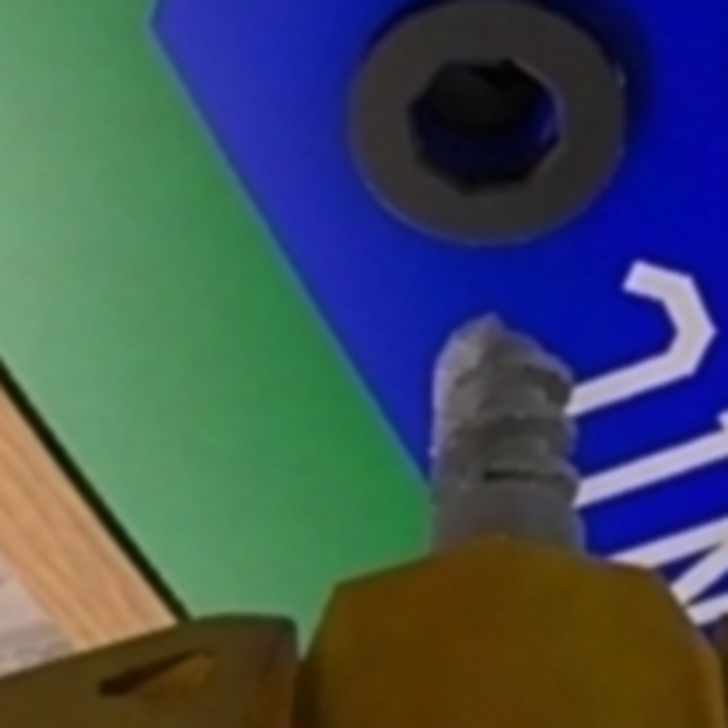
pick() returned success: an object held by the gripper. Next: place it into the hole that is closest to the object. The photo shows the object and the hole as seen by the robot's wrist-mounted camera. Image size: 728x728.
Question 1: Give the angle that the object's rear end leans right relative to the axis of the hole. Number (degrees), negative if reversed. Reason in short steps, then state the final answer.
Leading end at (503, 357)
30 mm back along its center line: (506, 685)
If it were straight, that would be at (504, 653)
The difference has a component of 1.7 px right
At about 16.76 px/mm, that's 1.7 / 16.76 = 0.1 mm
Its rear end leans asin(0.1 / 30) = 0° that way
Answer: 0

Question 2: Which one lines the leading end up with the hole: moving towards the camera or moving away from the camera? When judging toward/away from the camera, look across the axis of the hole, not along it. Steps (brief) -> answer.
Leading end at (503, 357), hole at (486, 126)
Gap along the axis ≈ 21.8 mm
Pushed straight in, it lands at (502, 209)
Its miss has a component of 82.5 px away from the camera
Scale that way ≈ 10.11 px/mm
Offset = 82.5 / 10.11 = 8.2 mm
Answer: towards

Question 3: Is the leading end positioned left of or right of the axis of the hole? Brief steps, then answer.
Leading end at (503, 357), hole at (486, 126)
Gap along the axis ≈ 21.8 mm
Pushed straight in, it lands at (502, 209)
Its miss has a component of 16.5 px right
Scale that way ≈ 11.61 px/mm
Offset = 16.5 / 11.61 = 1.4 mm
Answer: right

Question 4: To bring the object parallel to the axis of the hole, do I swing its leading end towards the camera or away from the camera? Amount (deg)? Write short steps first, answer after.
Leading end at (503, 357)
30 mm back along its center line: (506, 685)
If it were straight, that would be at (504, 653)
The difference has a component of 34.2 px away from the camera
At about 10.8 px/mm, that's 34.2 / 10.8 = 3.2 mm
Its rear end leans asin(3.2 / 30) = 6° that way, so its leading end points towards the camera
Answer: away, 6°

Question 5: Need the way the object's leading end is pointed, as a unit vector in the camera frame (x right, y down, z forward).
[0.00, -0.50, 0.87]

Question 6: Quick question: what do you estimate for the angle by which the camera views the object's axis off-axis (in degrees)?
43°
